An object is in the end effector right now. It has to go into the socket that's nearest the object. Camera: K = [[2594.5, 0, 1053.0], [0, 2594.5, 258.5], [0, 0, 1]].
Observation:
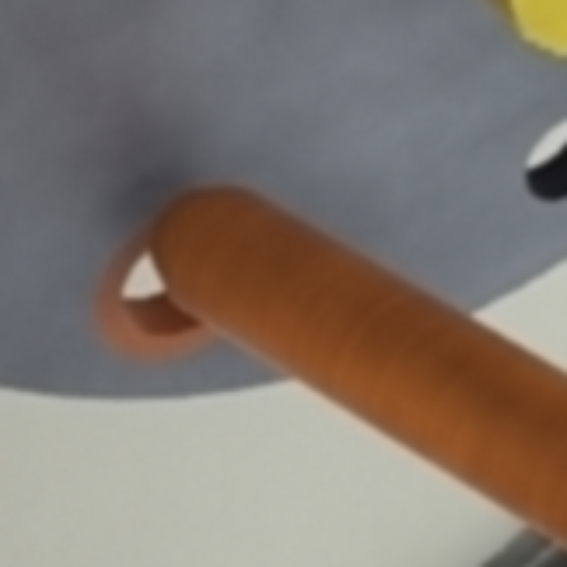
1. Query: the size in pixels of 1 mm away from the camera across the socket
7.4

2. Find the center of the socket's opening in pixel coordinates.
(187, 279)

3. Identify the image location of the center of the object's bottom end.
(188, 231)

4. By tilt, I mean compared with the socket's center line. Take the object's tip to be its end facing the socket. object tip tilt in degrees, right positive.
-12.7

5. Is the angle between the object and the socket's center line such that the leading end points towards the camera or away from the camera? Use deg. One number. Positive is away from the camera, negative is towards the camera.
1.6

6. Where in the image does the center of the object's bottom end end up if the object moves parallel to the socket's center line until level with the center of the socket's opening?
(163, 203)

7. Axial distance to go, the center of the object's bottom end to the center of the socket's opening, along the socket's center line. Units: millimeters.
4.5 mm

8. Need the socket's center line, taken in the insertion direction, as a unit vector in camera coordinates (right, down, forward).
[-0.67, -0.57, 0.48]

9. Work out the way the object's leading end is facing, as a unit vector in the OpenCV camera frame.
[-0.80, -0.40, 0.44]

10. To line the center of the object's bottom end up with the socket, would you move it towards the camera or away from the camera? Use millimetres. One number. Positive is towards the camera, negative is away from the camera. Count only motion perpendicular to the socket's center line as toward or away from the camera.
-9.9

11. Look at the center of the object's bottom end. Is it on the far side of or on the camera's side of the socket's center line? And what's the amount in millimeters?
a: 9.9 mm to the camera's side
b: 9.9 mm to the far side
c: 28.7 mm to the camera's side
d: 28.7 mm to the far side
a

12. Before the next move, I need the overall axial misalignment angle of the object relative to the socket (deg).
12.8
